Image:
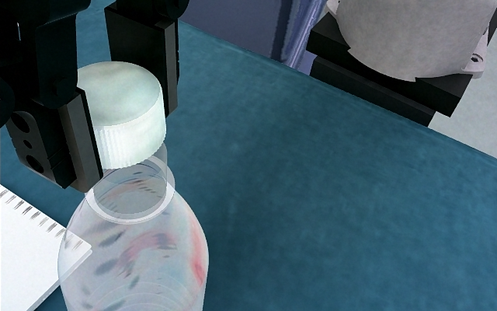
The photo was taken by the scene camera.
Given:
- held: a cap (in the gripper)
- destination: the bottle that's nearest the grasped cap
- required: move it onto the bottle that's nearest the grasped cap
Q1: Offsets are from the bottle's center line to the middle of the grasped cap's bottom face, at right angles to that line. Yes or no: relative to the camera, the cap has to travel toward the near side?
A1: Yes
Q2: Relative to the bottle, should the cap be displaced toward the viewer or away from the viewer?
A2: Toward the viewer
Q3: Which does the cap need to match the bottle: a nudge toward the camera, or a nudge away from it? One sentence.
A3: It needs a nudge toward the camera.
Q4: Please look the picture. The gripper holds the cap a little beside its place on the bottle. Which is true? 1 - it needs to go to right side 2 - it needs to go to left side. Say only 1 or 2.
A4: 1
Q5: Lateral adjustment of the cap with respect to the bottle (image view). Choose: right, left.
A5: Right
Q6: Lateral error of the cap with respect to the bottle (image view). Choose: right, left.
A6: Left
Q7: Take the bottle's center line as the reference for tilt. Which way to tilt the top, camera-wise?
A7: Toward the camera.
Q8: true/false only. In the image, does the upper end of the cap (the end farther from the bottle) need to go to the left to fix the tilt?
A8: false
